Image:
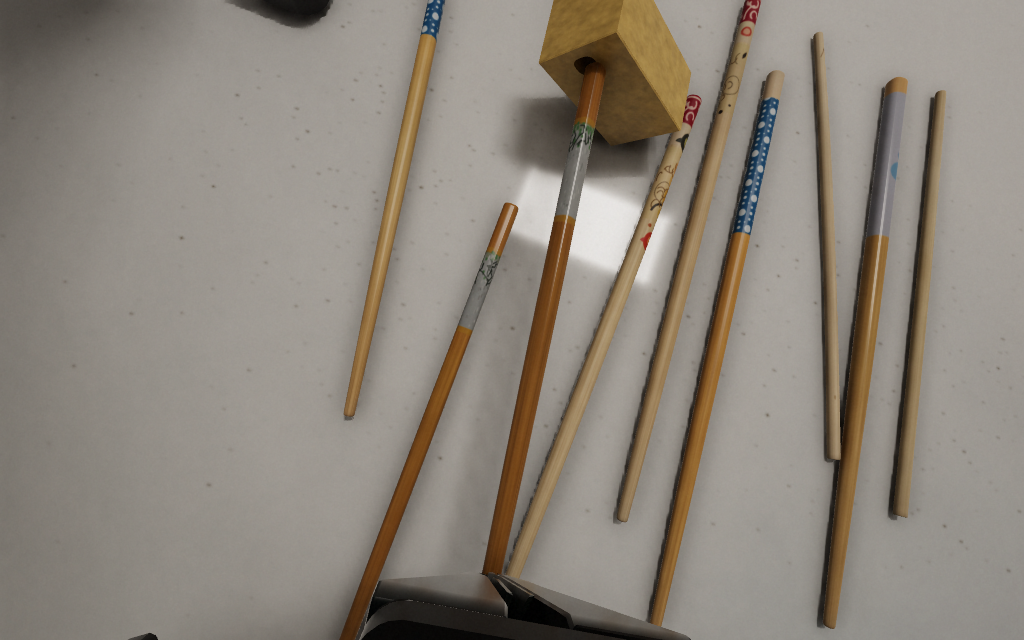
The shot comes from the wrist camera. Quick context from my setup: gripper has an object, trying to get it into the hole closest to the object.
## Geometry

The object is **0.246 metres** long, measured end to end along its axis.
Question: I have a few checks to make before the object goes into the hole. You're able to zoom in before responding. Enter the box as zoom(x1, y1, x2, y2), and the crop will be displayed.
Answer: zoom(540, 40, 660, 160)
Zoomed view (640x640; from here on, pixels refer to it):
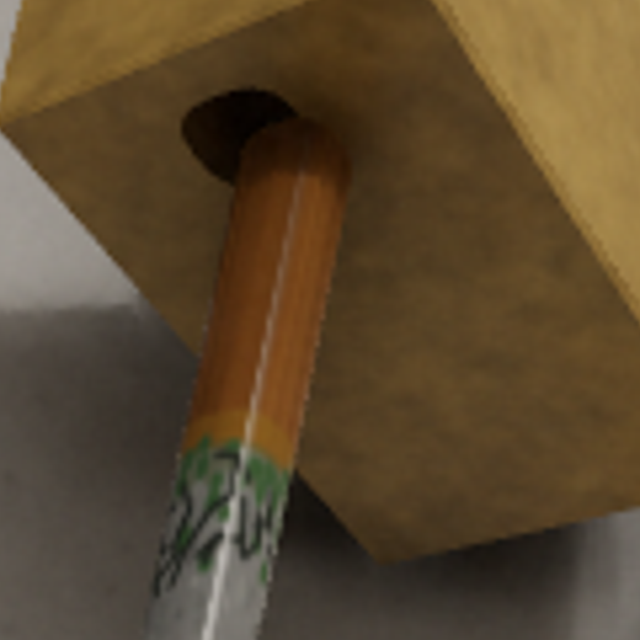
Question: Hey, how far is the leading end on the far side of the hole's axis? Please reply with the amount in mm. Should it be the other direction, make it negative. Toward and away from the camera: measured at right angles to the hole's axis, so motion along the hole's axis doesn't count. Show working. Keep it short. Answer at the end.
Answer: Leading end at (299, 150), hole at (247, 138)
Gap along the axis ≈ 0.5 mm
Pushed straight in, it lands at (301, 143)
Its miss has a component of 4.5 px closer to the camera
Scale that way ≈ 11.22 px/mm
Offset = 4.5 / 11.22 = 0.4 mm
=> -0.4
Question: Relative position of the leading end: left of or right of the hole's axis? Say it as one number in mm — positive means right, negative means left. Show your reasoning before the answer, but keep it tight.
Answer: Leading end at (299, 150), hole at (247, 138)
Gap along the axis ≈ 0.5 mm
Pushed straight in, it lands at (301, 143)
Its miss has a component of 53.7 px right
Scale that way ≈ 15.29 px/mm
Offset = 53.7 / 15.29 = 3.5 mm
=> 3.5
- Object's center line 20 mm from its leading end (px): (242, 429)
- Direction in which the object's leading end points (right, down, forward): [0.21, -0.97, 0.13]
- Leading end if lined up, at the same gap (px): (246, 145)
